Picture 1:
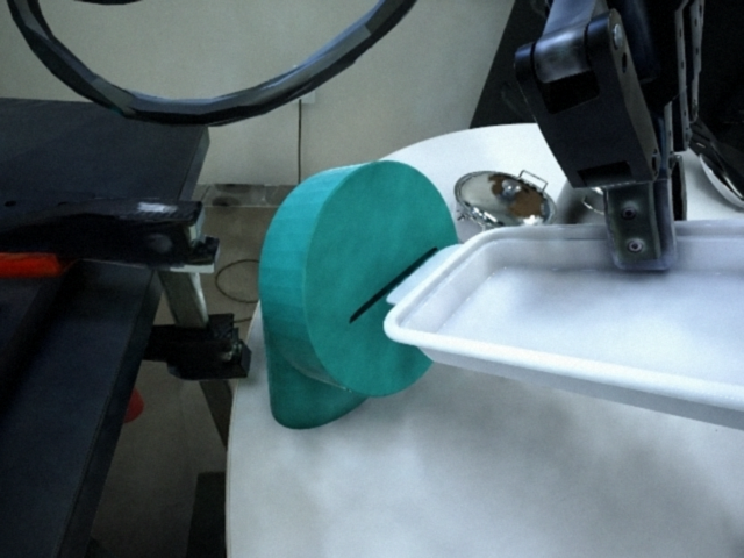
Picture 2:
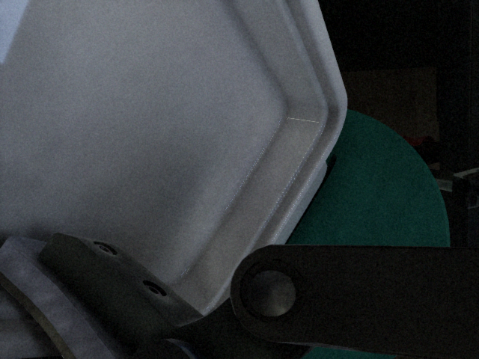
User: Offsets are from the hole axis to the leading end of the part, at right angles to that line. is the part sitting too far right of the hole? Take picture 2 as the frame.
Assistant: yes
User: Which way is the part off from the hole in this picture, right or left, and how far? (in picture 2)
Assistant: Right, 3 mm
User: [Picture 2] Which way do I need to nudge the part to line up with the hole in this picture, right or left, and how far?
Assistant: Left, 3 mm
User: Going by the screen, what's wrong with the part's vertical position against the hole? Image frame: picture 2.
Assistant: It's low
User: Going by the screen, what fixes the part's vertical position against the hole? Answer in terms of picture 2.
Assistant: Bring it higher
